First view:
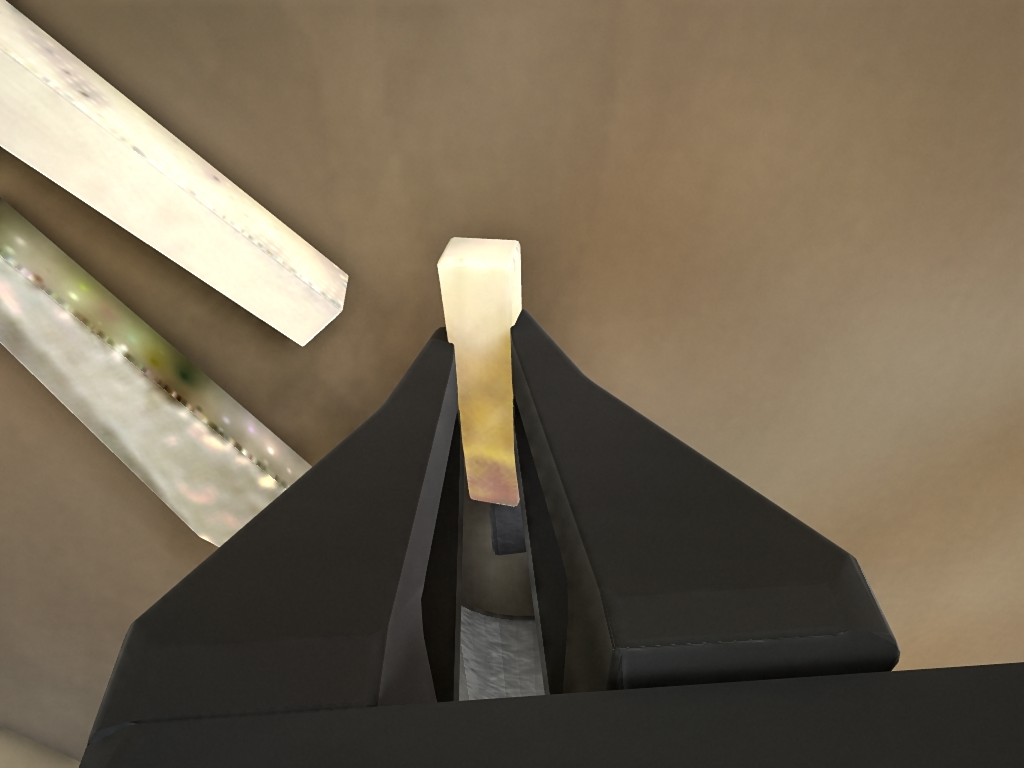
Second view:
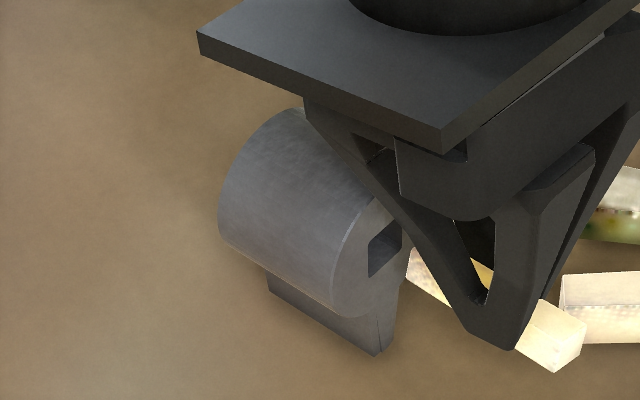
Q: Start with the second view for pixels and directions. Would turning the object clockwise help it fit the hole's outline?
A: No.

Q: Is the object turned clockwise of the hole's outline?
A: Yes.

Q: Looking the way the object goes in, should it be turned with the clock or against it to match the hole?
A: Against it

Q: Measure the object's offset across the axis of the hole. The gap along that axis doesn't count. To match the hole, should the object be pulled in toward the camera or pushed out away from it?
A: Pulled in

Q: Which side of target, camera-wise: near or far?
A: Far.

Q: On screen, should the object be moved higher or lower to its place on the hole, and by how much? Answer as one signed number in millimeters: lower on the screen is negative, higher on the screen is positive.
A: -1.8 mm

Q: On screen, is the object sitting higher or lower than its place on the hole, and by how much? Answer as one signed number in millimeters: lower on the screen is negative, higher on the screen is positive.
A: +1.8 mm

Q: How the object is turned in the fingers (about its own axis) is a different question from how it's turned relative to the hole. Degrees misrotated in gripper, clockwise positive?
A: +11.5°
